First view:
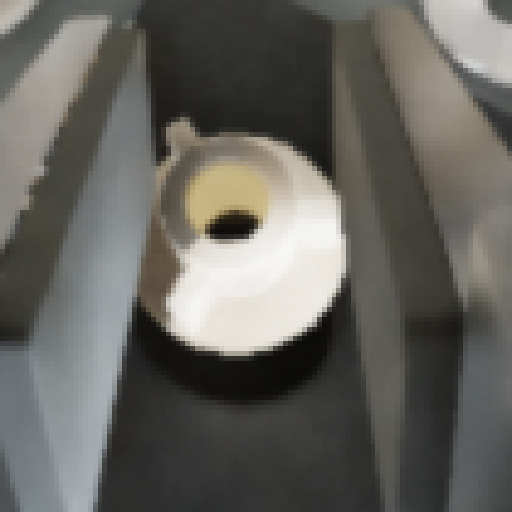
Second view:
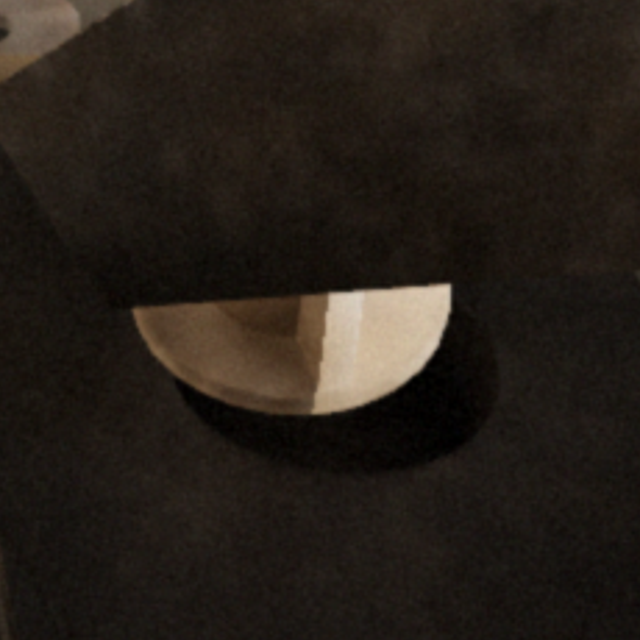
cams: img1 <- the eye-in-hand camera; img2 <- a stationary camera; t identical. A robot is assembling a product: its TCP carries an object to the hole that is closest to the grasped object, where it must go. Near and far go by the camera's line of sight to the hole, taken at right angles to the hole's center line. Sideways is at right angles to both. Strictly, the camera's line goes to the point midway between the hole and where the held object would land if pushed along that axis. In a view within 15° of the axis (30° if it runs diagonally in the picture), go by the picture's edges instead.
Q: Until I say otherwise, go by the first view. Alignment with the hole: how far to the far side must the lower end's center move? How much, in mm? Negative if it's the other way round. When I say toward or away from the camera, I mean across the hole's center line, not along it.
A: -4.2
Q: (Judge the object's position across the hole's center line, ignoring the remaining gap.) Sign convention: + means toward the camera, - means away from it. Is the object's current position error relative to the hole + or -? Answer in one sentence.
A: The error is -.
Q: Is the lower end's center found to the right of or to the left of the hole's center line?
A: left
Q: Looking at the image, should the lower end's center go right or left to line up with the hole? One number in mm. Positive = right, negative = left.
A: 1.7
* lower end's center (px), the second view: (283, 294)
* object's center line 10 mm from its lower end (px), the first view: (232, 223)
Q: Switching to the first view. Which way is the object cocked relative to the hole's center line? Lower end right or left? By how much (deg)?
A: 5° right
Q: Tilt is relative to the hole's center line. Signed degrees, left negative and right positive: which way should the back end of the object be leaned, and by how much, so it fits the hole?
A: +5°
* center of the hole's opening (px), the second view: (328, 356)
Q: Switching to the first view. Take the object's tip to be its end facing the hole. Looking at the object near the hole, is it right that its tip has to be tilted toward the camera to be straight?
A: Yes
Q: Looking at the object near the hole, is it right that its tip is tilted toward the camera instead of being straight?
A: No
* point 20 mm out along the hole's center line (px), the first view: (256, 236)
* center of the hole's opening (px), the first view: (238, 294)
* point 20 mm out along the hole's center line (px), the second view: (356, 152)
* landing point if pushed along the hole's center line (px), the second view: (279, 331)
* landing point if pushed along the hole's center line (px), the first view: (233, 256)
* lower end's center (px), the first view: (236, 244)
